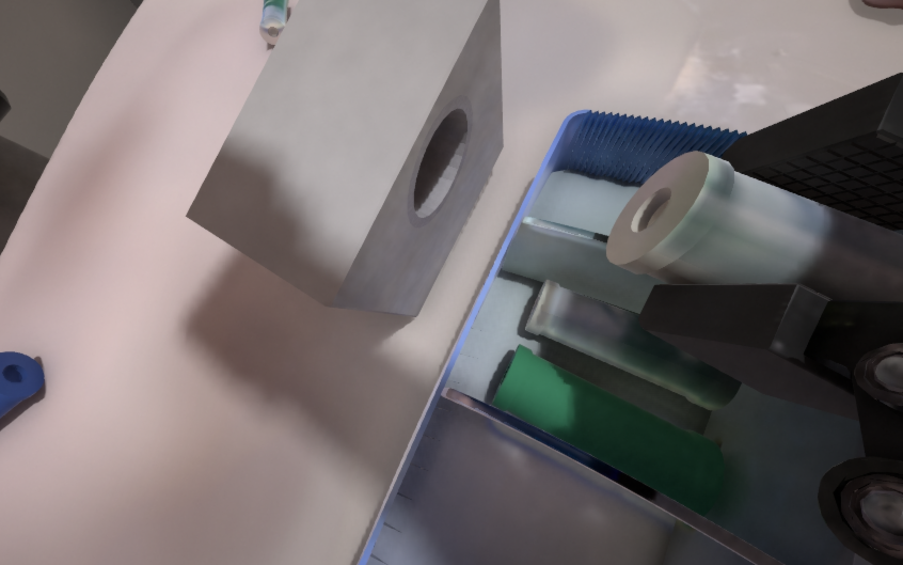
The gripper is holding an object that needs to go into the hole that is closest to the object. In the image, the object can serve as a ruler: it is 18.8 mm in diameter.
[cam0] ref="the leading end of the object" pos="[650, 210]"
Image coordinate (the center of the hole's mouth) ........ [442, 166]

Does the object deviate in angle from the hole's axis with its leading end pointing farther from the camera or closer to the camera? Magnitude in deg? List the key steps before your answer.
If it were straight, the object would be seen about 98° from end-on
It's seen about 111° from end-on
Its rear end leans 111 - 98 = 13° farther from the camera, so its leading end points closer to the camera
Answer: 13° closer
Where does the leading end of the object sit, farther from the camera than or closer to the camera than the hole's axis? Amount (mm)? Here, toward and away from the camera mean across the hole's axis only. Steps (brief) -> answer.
Leading end at [650, 210], hole at [442, 166]
Gap along the axis ≈ 35.2 mm
Pushed straight in, it lands at [440, 147]
Its miss has a component of 8.0 px closer to the camera
Scale that way ≈ 1.65 px/mm
Offset = 8.0 / 1.65 = 4.8 mm
Answer: 4.8 mm closer
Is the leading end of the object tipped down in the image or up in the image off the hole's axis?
Up
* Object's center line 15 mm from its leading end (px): [760, 257]
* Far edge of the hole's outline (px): [457, 170]
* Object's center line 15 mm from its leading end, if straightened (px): [785, 250]
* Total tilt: 14°
